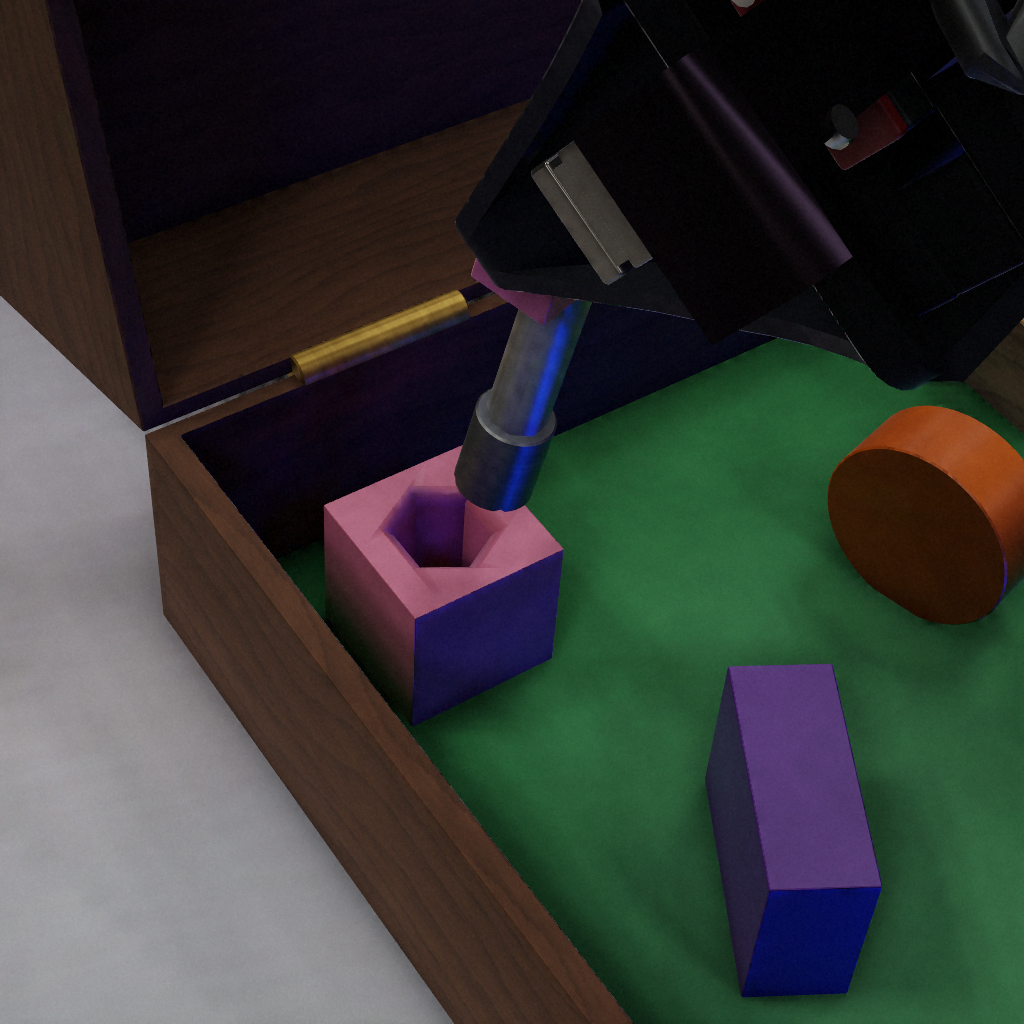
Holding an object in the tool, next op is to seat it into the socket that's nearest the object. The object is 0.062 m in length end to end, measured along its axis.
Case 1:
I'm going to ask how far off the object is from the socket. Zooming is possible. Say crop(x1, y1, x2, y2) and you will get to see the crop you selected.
crop(160, 210, 760, 810)
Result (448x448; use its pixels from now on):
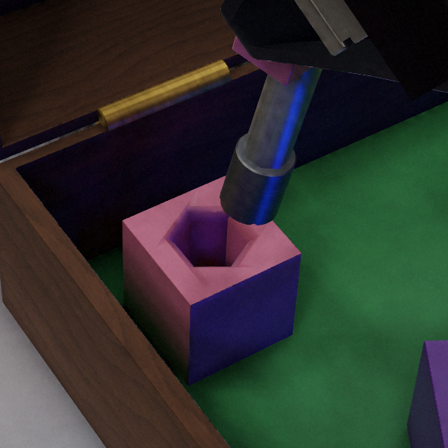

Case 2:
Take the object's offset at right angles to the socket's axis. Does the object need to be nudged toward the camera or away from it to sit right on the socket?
Away from it

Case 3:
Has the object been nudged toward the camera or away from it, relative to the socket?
Toward it
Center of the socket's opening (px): [211, 236]
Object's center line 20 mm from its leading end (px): [274, 129]

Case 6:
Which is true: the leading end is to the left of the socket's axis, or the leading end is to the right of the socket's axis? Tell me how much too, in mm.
6.8 mm right

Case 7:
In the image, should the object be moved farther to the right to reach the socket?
No
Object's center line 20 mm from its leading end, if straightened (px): [254, 126]
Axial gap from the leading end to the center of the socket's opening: 16.5 mm
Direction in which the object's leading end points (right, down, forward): [-0.24, 0.65, 0.72]
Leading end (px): [248, 203]
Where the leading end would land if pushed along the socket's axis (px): [244, 261]

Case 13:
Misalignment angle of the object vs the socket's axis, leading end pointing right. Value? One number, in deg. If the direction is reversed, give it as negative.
-11
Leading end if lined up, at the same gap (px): [214, 178]
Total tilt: 11 deg
